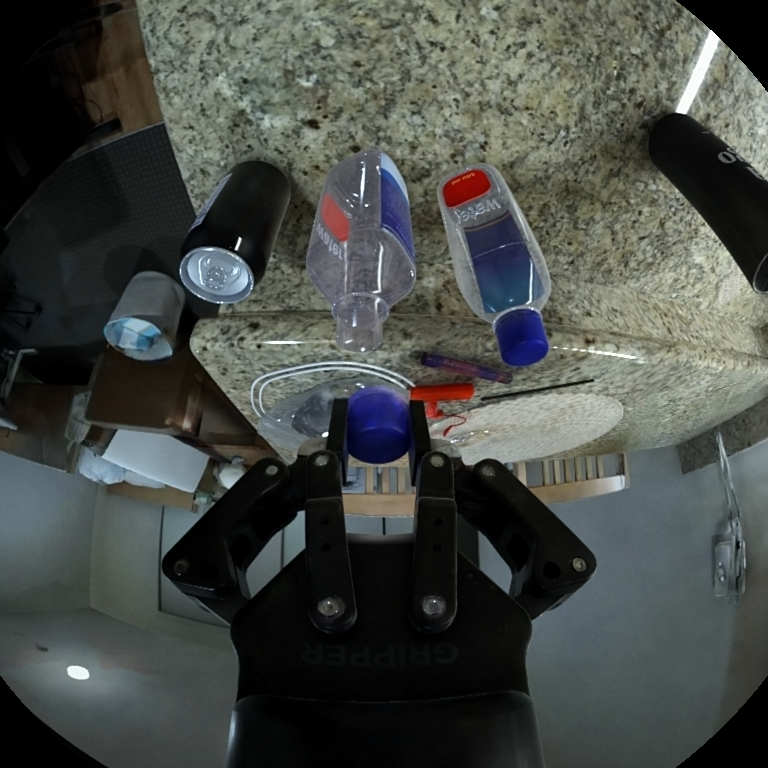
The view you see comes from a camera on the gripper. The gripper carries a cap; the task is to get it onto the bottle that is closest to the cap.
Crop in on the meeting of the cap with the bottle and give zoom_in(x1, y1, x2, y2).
zoom_in(300, 260, 520, 480)
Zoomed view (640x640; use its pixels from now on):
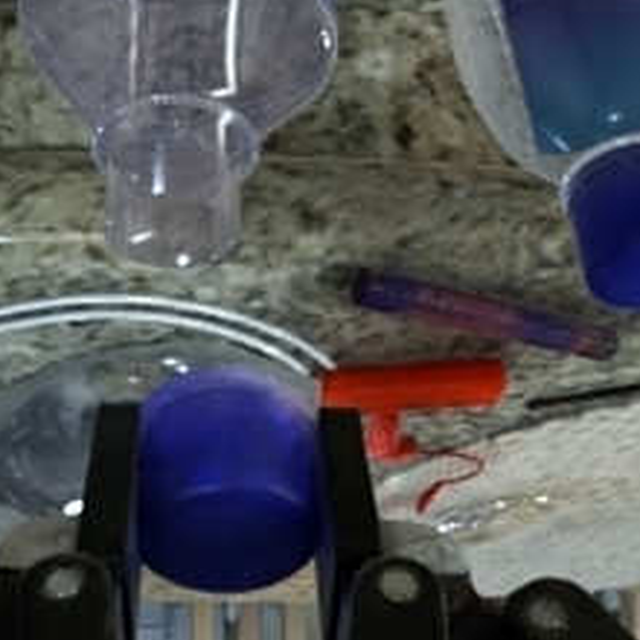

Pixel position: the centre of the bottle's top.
(171, 232)

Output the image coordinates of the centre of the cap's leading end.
(224, 433)

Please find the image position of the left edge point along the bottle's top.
(102, 231)

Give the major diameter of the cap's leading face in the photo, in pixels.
184 px

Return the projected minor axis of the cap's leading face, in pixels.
126 px

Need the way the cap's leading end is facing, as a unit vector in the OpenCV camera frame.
[-0.02, -0.67, 0.74]

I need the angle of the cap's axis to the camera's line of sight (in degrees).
47°

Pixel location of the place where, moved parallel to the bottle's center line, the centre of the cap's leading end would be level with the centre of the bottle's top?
(224, 236)

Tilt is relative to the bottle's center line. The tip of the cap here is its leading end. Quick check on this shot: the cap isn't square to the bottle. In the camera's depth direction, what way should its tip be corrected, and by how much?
Toward the camera, 21°

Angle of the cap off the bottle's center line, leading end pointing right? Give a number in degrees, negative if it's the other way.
1

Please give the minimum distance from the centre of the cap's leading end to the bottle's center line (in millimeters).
9.8 mm
